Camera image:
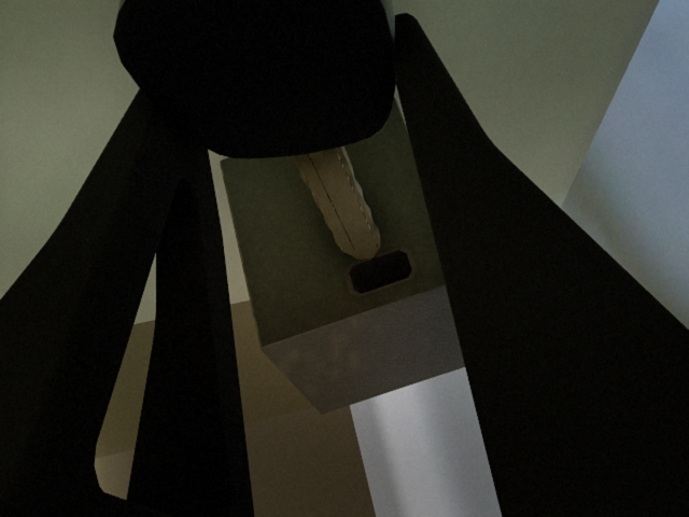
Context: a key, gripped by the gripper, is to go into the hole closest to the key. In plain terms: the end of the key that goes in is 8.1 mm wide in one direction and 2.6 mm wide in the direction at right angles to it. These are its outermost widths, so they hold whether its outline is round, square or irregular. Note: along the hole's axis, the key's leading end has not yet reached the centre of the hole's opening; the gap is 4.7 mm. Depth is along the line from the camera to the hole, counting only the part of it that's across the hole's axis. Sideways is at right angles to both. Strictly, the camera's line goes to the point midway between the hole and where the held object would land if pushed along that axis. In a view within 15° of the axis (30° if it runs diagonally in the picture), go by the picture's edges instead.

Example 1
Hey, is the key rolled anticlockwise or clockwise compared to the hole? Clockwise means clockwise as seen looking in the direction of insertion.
clockwise
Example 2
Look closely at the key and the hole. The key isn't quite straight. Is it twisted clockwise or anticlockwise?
clockwise
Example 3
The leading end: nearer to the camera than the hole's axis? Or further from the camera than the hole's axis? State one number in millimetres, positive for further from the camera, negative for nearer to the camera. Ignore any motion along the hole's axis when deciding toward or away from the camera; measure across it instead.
2.0
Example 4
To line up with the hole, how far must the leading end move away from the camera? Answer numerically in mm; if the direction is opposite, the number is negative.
-2.0
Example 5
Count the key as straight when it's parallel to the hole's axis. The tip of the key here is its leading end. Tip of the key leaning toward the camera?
Yes
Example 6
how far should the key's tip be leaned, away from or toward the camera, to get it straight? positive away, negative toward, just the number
+2°
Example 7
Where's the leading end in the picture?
(366, 255)
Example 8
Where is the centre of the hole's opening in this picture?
(380, 271)
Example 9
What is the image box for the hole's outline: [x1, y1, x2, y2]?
[347, 248, 413, 295]
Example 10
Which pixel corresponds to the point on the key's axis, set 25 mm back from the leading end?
(332, 182)
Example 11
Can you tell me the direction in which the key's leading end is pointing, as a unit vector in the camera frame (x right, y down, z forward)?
[0.24, 0.47, 0.85]
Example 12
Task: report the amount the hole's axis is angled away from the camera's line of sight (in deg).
28
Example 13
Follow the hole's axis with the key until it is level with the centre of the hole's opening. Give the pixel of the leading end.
(371, 265)
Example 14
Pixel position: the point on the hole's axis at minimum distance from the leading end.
(375, 260)
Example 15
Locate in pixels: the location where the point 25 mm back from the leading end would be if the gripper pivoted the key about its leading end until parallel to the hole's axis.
(334, 186)
